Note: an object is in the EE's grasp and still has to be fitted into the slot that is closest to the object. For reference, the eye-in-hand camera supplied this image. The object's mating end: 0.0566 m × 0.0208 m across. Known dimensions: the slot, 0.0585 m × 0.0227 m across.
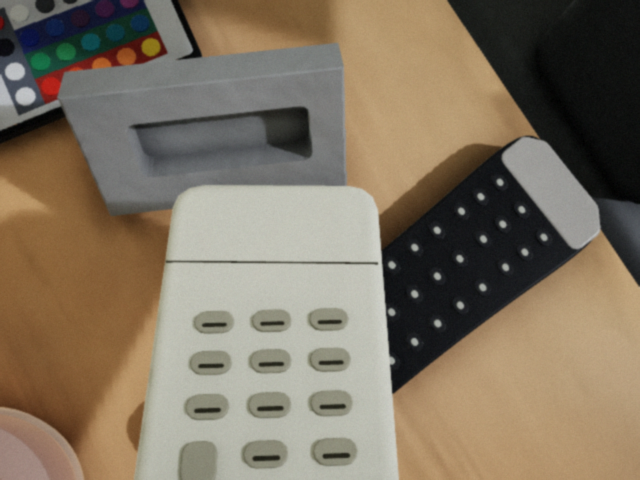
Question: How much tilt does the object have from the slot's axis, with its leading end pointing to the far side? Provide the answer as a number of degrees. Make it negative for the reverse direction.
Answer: -8
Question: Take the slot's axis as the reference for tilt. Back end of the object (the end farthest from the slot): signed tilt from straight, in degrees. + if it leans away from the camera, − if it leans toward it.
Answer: 8°
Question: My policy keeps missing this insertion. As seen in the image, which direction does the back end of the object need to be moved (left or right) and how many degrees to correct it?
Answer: Right, 5 degrees
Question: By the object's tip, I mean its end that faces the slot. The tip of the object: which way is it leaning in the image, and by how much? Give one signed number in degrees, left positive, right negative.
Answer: -5°
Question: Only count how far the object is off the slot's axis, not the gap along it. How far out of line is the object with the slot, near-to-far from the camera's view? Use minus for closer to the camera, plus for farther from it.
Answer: -4 mm
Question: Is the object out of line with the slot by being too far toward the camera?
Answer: Yes
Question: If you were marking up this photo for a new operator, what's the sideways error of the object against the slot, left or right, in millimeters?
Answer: Right, 16 mm
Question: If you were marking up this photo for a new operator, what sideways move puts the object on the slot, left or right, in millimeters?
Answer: Left, 16 mm
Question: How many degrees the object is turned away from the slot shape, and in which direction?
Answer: 4° clockwise
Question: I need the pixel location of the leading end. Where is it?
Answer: [276, 203]
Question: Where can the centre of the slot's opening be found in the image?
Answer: [222, 143]
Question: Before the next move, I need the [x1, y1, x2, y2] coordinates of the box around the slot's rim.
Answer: [123, 105, 313, 178]
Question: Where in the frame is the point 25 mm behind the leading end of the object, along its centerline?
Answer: [274, 277]
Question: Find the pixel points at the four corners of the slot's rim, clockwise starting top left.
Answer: [123, 125], [309, 105], [313, 159], [142, 178]
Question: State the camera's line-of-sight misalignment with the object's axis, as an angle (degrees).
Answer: 53
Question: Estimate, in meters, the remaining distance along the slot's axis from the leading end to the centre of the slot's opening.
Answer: 0.033 m
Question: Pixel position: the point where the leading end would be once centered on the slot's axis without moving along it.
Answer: [223, 214]
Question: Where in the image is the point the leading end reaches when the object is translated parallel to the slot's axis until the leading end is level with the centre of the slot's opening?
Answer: [270, 132]
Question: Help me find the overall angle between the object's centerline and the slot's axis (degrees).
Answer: 9
